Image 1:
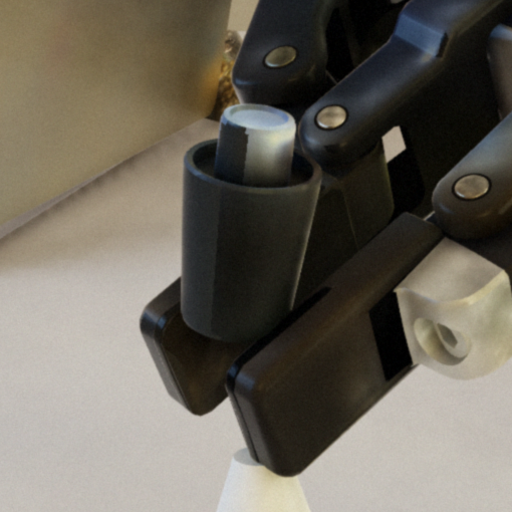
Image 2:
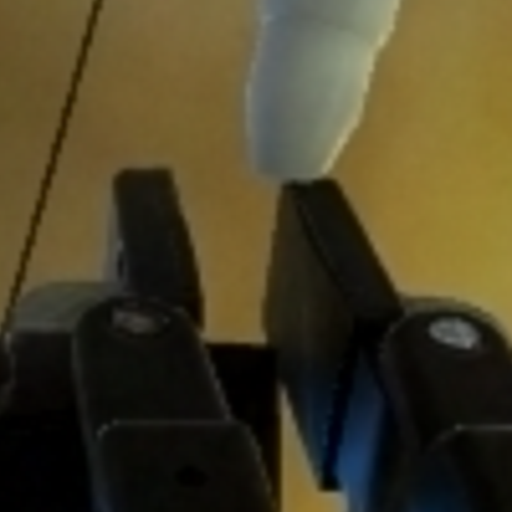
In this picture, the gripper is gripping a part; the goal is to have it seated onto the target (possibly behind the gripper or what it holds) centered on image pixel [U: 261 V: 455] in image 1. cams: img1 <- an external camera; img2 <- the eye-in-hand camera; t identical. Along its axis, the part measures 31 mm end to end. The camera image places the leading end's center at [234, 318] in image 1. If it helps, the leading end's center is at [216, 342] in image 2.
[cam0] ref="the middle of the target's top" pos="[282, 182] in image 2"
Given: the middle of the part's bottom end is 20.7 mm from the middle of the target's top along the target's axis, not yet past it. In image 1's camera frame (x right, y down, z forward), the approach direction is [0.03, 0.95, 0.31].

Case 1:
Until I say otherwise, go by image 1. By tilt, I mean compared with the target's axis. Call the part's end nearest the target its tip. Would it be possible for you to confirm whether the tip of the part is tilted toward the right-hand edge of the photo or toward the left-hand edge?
It is tilted toward the left-hand edge.
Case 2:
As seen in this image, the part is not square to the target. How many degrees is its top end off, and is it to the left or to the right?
8 degrees, to the right
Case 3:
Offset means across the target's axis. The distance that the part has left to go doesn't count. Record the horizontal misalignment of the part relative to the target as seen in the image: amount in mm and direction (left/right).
3.1 mm left
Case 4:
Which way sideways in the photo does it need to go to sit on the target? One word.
right
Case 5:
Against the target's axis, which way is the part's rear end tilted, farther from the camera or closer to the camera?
closer
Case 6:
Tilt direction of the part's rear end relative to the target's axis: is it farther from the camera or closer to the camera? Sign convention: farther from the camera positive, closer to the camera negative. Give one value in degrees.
-9
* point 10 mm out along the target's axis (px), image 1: [258, 390]
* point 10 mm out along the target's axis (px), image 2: [261, 262]
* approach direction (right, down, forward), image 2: [0.27, -0.96, 0.04]
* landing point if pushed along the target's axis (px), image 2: [260, 178]
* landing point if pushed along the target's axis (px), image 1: [239, 455]
